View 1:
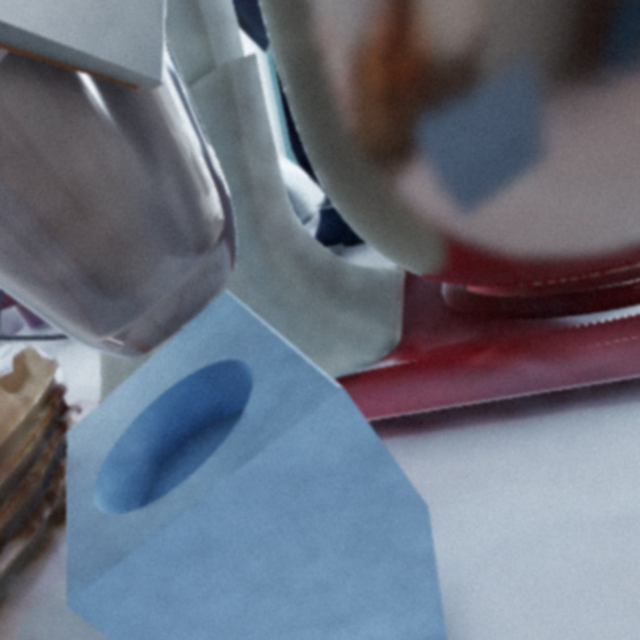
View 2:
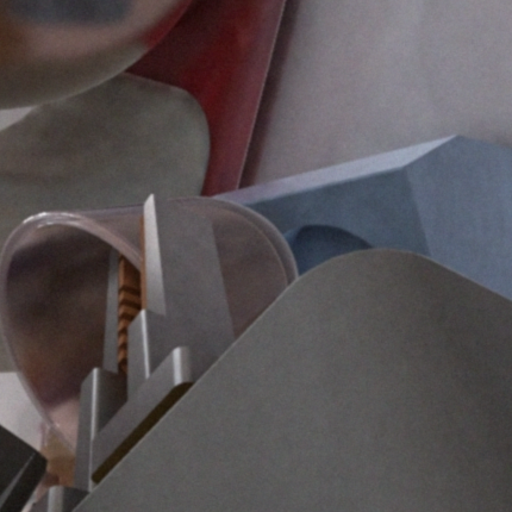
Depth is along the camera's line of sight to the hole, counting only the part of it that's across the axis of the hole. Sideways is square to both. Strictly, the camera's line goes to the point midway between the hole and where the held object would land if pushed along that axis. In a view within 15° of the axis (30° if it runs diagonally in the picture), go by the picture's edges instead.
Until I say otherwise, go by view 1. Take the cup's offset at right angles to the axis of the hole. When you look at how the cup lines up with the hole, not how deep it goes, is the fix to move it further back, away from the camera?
No

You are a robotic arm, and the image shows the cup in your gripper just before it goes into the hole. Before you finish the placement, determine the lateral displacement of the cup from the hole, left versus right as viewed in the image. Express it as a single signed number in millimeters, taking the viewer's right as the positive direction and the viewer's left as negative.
+24 mm

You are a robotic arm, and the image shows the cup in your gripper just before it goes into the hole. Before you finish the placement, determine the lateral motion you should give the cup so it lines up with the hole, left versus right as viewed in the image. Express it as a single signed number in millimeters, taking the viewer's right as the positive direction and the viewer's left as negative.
-24 mm
